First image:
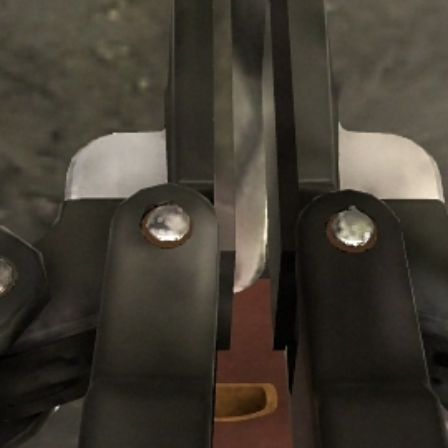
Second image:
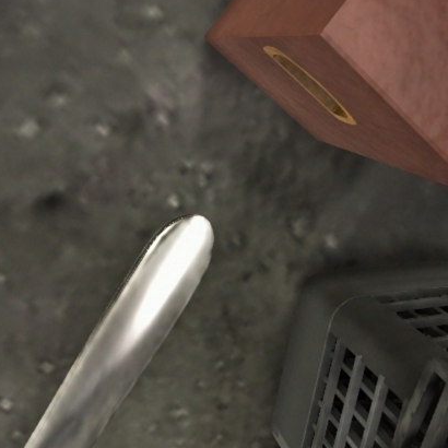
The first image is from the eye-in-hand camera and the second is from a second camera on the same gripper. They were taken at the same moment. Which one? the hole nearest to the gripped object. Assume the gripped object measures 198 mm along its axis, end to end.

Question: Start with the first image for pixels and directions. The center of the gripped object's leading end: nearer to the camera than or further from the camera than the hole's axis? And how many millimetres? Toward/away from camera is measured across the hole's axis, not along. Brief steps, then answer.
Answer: The first image: leading end at (230, 288), hole at (222, 402)
The second image: leading end at (203, 217), hole at (312, 87)
Let g be the gap along the axis, d the offset away from the first image's camera, and s the offset to the right in the first image
s ≈ 0.3 mm
In the first image it looks 19.8 mm out along the axis: 0.63 g + 0.78 d = 19.8
In the second image it looks 29.2 mm out along the axis: 0.97 g + 0.2 d - 0.11 s = 29.2
Solving: g = 29.9 mm, d = 1.3 mm
Answer: Further, 1.3 mm
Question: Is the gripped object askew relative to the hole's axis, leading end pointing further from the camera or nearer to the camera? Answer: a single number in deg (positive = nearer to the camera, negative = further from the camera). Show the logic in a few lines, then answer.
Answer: If it were straight, the gripped object would be seen about 44° from end-on
It's seen about 31° from end-on
Its rear end leans 44 - 31 = 13° nearer to the camera, so its leading end points further from the camera
Answer: -13
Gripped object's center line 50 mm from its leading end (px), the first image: (241, 114)
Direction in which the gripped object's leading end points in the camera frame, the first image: [-0.06, 0.67, 0.74]
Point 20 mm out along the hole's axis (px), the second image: (241, 178)
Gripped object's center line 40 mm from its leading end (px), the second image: (77, 414)
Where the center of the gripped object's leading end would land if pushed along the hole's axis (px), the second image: (307, 85)
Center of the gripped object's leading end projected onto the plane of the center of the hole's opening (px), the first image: (224, 395)
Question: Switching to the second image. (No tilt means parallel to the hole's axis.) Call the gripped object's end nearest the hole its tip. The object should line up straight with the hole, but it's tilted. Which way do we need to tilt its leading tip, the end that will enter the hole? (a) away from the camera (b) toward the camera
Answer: b
